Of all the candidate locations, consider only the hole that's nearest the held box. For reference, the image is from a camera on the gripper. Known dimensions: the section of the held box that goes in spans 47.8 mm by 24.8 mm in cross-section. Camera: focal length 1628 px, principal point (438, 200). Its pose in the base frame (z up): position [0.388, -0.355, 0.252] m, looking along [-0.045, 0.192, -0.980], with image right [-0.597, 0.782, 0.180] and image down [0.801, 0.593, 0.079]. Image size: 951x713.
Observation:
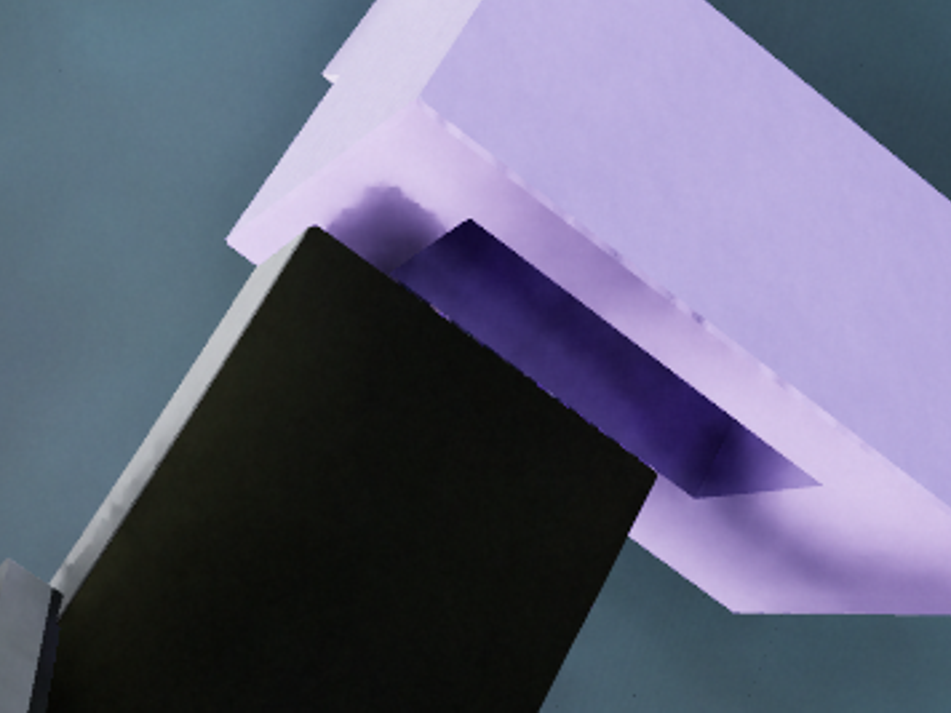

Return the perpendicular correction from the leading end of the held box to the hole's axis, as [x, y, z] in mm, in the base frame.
[-1.3, 14.5, 3.3]
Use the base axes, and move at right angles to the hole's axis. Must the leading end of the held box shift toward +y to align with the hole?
Yes
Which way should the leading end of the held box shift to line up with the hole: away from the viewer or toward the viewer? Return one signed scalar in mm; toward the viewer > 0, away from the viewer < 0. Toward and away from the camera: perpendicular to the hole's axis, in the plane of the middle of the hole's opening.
-1
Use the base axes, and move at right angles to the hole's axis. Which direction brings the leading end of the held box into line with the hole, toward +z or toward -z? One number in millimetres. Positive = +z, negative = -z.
3
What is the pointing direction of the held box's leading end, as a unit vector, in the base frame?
[-0.95, -0.01, -0.32]
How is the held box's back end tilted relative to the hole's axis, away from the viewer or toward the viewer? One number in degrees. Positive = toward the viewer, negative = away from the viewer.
-2.7
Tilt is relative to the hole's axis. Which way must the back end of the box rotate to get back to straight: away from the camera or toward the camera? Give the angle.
Toward the camera, 2.7°
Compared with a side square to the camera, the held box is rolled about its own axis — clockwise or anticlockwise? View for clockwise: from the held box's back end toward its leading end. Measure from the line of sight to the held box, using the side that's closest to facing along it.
Clockwise
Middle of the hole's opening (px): (592, 371)
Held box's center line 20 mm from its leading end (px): (357, 512)
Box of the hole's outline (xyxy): [379, 217, 823, 499]
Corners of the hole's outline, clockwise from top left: (379, 265), (470, 217), (823, 485), (694, 499)
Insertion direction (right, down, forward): [0.49, -0.77, 0.40]
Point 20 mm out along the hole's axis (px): (510, 519)
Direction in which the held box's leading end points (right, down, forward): [0.50, -0.79, 0.36]
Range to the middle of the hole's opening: 18.9 cm
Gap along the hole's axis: 8 mm
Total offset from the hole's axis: 15 mm
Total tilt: 2.7 degrees
